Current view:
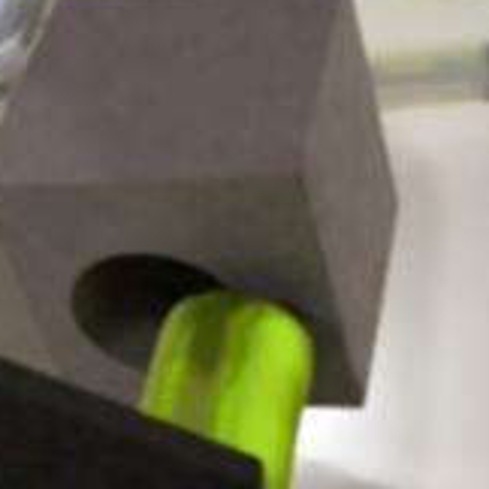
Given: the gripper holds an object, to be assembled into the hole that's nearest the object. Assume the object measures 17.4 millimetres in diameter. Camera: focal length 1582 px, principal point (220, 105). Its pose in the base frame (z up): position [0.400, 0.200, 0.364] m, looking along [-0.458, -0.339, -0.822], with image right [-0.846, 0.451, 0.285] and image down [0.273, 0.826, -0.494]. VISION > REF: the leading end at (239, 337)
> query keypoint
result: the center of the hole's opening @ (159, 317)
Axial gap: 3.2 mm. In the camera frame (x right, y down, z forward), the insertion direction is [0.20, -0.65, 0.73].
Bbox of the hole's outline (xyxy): [69, 252, 250, 378]
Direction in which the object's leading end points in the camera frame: [0.19, -0.65, 0.74]
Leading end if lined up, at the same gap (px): (153, 338)
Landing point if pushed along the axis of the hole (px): (245, 316)
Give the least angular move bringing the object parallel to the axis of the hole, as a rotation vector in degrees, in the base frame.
[0, 1, 0]
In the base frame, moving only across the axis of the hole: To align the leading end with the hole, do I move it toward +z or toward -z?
-z
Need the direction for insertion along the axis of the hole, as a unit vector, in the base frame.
[-0.68, -0.70, -0.22]
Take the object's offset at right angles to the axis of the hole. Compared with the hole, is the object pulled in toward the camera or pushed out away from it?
Pulled in
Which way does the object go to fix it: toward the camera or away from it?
Away from the camera, 4 mm.
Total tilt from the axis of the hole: 1°
